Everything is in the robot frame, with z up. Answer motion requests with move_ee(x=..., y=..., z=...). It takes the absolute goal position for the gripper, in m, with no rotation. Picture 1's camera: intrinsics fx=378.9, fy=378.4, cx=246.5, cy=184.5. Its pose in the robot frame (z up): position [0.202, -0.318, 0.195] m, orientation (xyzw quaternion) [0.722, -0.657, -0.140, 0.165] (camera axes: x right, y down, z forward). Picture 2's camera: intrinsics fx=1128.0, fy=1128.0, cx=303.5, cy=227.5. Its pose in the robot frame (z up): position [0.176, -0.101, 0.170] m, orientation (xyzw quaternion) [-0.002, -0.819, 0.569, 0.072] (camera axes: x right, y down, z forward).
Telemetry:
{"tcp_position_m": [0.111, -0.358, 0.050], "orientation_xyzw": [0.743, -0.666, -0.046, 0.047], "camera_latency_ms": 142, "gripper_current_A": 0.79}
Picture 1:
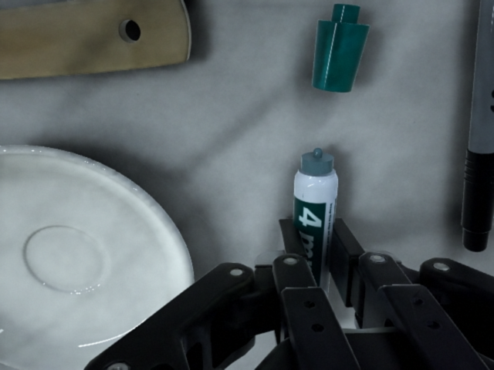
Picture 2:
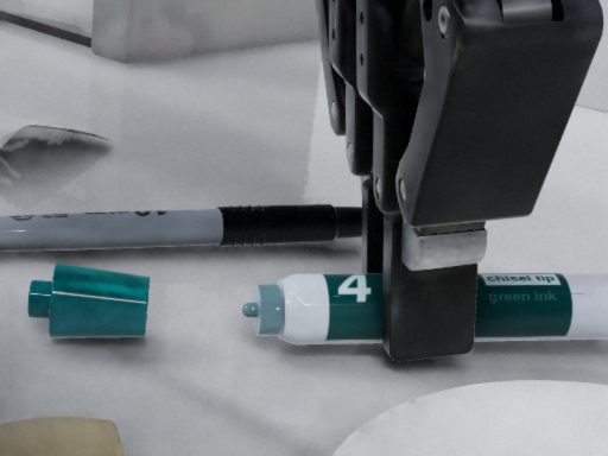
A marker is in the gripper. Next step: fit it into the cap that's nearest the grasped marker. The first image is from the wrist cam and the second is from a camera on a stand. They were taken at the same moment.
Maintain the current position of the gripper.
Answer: move_ee(x=0.111, y=-0.358, z=0.050)
